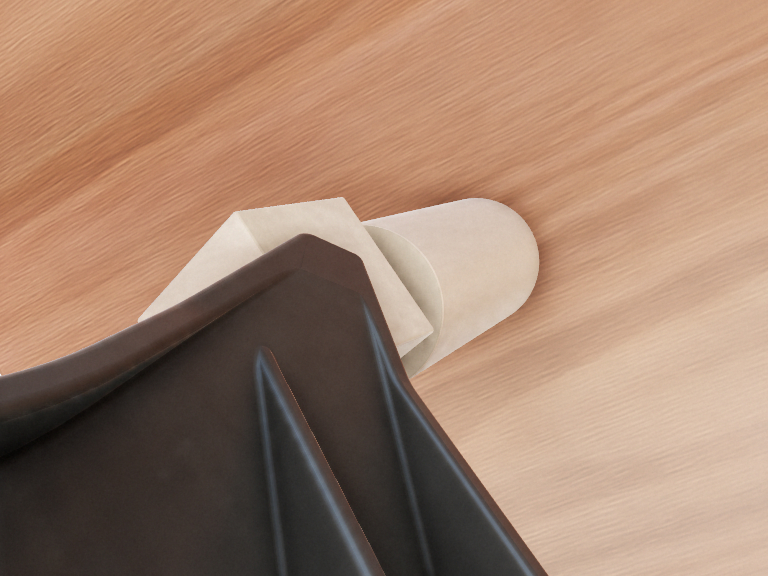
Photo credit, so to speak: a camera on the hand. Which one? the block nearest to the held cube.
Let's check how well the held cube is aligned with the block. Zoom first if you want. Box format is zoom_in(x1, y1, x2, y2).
zoom_in(190, 190, 520, 520)
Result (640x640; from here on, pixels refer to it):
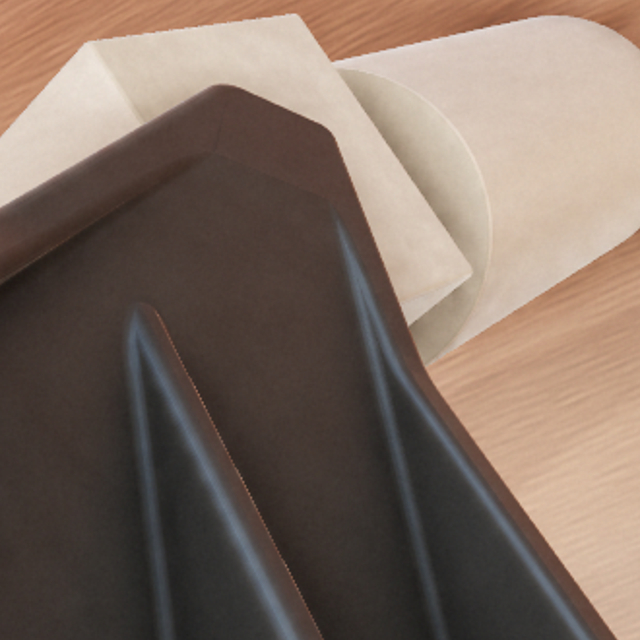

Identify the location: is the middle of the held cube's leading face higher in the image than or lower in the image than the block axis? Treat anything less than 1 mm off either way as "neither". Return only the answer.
Higher

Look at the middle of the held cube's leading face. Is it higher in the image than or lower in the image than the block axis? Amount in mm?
1.3 mm higher

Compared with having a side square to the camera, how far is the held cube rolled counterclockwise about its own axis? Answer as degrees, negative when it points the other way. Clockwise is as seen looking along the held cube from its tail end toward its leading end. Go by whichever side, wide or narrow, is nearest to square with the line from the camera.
19

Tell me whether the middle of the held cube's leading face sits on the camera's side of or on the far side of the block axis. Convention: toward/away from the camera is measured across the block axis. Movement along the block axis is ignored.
Far side

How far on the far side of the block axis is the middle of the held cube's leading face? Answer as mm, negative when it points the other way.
2.7

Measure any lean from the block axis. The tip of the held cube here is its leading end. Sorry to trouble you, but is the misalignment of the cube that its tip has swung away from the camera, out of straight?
No

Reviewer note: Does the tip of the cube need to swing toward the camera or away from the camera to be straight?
The tip needs to swing 16° away from the camera.
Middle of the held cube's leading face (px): (283, 231)
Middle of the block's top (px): (331, 231)
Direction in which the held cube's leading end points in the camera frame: [0.53, -0.17, 0.83]
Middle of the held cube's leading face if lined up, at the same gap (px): (313, 237)
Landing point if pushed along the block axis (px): (302, 225)
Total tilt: 16°
